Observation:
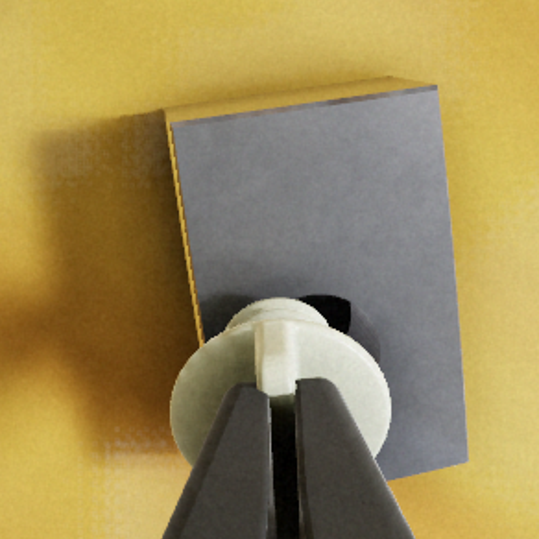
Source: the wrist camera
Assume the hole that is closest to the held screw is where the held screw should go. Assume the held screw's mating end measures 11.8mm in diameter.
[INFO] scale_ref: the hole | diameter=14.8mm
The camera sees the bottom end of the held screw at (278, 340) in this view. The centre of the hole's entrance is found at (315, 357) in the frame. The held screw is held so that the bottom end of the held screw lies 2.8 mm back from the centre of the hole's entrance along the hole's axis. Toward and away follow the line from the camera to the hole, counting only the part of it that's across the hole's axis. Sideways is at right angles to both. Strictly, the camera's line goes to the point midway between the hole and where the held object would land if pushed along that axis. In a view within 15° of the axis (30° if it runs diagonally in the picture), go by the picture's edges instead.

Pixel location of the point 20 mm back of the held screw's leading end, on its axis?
(284, 448)

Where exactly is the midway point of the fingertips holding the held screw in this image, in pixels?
(283, 421)

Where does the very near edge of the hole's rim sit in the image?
(287, 302)

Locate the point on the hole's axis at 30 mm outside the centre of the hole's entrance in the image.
(389, 483)

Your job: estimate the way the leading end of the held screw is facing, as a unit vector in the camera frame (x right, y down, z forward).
[-0.03, -0.22, 0.97]

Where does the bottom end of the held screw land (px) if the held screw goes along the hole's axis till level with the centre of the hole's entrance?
(274, 331)

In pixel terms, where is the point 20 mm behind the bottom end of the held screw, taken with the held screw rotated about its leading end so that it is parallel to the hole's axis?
(315, 416)

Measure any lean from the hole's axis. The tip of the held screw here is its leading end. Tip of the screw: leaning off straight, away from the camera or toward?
Toward

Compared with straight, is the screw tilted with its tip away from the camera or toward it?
It's tilted with its tip toward the camera.

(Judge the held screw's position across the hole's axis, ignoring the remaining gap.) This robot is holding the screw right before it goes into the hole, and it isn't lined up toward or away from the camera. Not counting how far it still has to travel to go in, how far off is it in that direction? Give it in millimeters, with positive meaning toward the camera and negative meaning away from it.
+5 mm

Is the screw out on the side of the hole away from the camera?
No
